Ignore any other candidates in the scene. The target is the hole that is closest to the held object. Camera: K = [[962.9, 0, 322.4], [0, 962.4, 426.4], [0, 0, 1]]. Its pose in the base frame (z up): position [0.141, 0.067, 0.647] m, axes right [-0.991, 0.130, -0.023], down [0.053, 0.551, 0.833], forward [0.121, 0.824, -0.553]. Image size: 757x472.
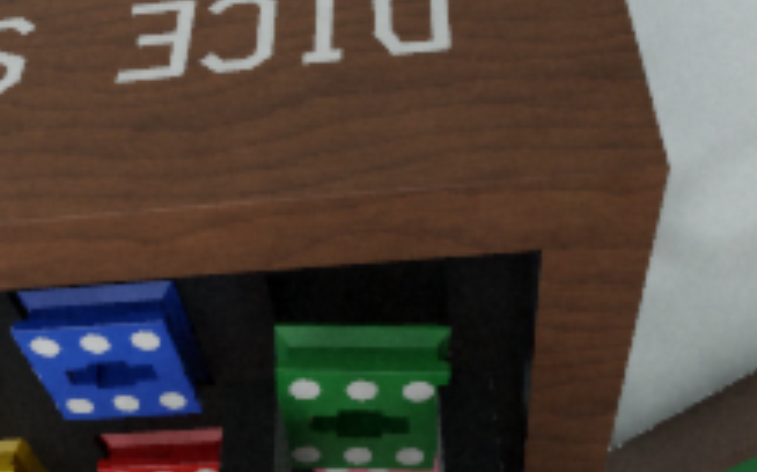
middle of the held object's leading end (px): (359, 369)
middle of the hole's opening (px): (362, 325)
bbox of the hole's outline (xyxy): [263, 260, 450, 381]
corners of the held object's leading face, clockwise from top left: (280, 315), (444, 318), (429, 417), (285, 414)
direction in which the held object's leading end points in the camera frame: [0.02, -0.80, 0.60]
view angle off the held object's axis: 50°
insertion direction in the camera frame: [0.02, -0.83, 0.55]
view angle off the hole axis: 50°
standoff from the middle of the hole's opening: 9.1 mm
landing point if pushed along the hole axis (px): (359, 325)
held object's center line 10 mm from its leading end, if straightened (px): (359, 421)
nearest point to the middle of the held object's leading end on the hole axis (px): (362, 369)

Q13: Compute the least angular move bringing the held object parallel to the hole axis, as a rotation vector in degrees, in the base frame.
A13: [-3, 1, 0]

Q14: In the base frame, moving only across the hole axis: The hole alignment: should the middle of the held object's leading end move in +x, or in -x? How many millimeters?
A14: 0.5 mm -x

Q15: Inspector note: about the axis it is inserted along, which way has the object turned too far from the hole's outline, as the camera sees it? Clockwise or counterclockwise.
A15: clockwise

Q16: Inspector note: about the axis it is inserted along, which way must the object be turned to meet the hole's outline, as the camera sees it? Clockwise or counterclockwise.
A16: counterclockwise

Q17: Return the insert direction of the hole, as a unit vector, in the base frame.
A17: [0.00, 0.00, -1.00]

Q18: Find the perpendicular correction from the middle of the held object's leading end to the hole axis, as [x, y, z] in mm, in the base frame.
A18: [-0.5, 0.1, 0.0]

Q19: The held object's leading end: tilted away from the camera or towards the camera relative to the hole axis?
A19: away

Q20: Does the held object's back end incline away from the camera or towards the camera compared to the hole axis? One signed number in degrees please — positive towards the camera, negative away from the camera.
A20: 3

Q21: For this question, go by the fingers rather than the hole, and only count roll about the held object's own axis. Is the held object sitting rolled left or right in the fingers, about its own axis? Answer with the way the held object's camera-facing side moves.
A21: right
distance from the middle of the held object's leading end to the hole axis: 0.5 mm
